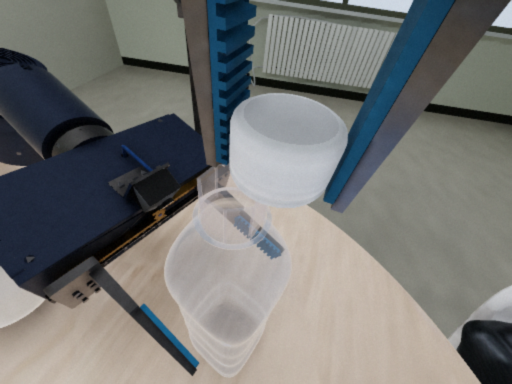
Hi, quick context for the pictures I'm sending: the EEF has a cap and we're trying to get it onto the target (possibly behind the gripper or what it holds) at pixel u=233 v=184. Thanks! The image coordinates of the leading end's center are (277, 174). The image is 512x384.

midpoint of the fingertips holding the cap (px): (279, 168)
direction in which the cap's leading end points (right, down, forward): [-0.10, 0.67, 0.74]
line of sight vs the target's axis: 47°
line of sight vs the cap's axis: 48°
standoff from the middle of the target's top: 8 mm
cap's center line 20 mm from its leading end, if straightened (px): (289, 120)
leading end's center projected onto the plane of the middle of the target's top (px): (273, 190)
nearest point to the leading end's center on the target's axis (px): (234, 168)
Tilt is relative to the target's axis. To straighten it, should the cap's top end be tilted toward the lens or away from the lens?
Away from the lens, 3 degrees.
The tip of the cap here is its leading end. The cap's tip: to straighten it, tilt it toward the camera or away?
Toward, by 3°.
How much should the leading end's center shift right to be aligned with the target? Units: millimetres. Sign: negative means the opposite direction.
-15
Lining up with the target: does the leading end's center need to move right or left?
left
